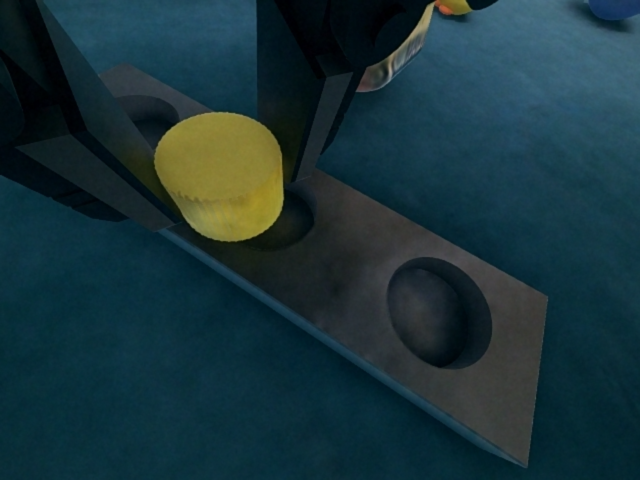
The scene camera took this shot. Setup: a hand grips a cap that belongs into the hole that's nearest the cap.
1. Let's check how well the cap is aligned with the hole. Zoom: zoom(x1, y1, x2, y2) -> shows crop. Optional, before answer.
zoom(50, 40, 360, 350)
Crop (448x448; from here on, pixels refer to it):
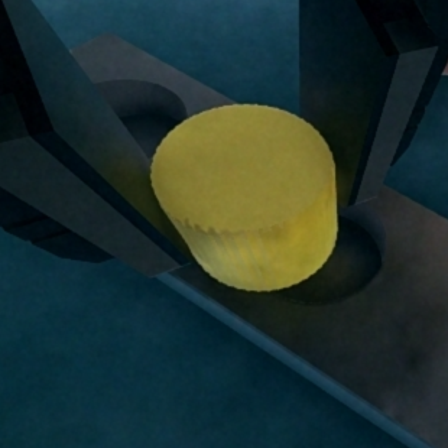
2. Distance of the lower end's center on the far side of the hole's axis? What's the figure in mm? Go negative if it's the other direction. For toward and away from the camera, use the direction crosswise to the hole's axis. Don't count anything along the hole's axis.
+3.6
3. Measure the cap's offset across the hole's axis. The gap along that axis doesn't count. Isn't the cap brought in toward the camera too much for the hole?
No
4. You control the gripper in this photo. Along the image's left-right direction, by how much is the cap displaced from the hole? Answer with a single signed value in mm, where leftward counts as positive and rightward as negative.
+9.9 mm
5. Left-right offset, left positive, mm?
9.9 mm
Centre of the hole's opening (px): (316, 239)
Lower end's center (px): (267, 229)
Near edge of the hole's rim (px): (331, 301)
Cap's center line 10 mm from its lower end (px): (257, 198)
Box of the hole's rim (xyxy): [241, 185, 386, 303]
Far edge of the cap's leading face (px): (257, 177)
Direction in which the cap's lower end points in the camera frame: [-0.12, 0.44, 0.89]
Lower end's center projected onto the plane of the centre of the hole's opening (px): (268, 233)
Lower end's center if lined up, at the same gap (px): (316, 235)
